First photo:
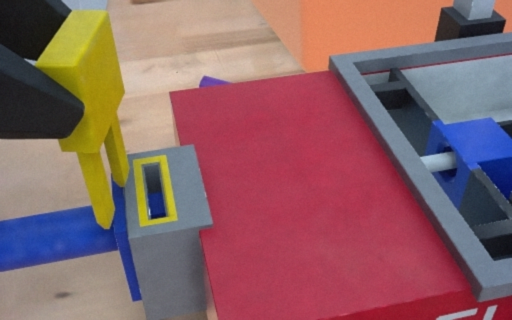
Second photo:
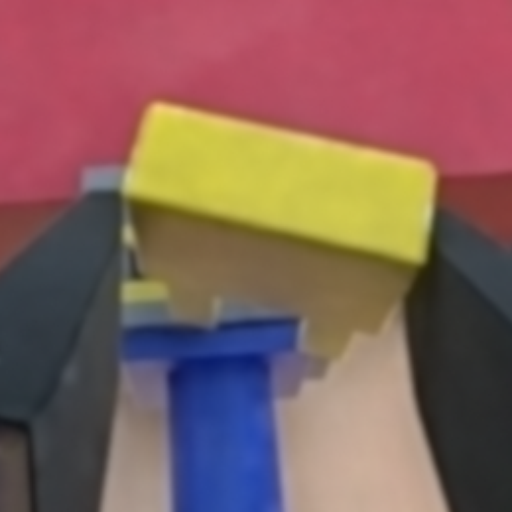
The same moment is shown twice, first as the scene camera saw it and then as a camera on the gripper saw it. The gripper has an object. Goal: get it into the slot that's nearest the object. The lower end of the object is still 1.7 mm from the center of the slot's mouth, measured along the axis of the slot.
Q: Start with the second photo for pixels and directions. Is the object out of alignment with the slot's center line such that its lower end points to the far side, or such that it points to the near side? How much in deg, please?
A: 1 degree to the far side
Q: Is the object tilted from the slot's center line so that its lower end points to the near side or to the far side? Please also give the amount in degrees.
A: 1 degree to the far side
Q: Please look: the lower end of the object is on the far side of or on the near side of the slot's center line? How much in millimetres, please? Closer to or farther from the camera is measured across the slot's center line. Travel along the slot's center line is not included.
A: 11.8 mm to the near side
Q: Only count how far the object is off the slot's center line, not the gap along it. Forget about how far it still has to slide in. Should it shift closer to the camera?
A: No
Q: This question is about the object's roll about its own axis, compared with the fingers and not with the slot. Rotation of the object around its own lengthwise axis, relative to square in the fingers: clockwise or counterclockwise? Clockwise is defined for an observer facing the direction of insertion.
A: clockwise
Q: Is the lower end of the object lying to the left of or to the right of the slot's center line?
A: right
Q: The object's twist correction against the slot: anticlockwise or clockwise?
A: The twist correction is anticlockwise.
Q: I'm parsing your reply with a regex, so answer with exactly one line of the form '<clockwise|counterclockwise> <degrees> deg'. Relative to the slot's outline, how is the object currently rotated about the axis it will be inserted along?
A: clockwise 17 deg
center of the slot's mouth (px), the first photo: [153, 188]
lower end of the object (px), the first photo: [116, 202]
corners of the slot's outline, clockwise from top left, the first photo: [140, 163], [159, 160], [168, 215], [147, 219]
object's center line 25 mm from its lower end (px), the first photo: [101, 143]
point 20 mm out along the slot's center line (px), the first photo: [146, 142]
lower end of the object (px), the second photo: [257, 333]
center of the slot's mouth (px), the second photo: [212, 257]
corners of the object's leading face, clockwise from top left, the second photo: [180, 305], [338, 344], [336, 361], [176, 321]
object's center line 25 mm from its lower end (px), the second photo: [264, 284]
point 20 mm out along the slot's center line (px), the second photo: [211, 210]
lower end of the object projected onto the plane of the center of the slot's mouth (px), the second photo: [256, 336]
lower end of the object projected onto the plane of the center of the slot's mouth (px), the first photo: [117, 206]
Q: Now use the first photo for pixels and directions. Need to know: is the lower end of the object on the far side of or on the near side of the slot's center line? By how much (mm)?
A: 5.2 mm to the near side
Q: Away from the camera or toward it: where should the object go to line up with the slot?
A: Away from it
